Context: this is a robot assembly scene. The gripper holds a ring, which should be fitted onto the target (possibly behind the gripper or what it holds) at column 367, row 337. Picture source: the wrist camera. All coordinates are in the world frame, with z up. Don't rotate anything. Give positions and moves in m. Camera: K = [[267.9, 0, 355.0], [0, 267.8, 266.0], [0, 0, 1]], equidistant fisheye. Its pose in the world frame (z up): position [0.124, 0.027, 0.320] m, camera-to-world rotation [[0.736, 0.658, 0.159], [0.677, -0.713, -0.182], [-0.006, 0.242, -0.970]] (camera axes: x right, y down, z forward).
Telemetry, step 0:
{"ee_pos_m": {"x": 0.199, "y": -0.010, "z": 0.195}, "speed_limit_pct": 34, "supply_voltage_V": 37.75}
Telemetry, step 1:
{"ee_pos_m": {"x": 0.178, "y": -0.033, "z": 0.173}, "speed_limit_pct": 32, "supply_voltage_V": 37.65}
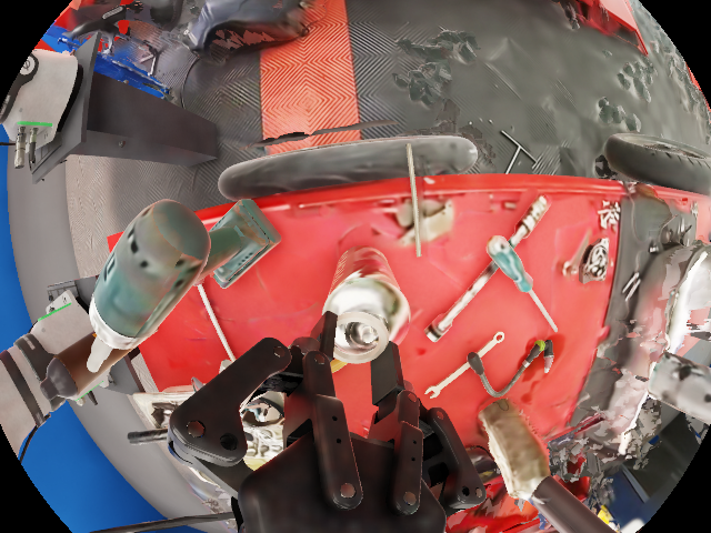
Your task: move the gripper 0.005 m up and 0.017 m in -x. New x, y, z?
{"x": 0.161, "y": -0.033, "z": 0.178}

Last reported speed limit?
32%

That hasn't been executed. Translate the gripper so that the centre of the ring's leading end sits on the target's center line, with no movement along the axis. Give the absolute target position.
{"x": 0.187, "y": -0.031, "z": 0.173}
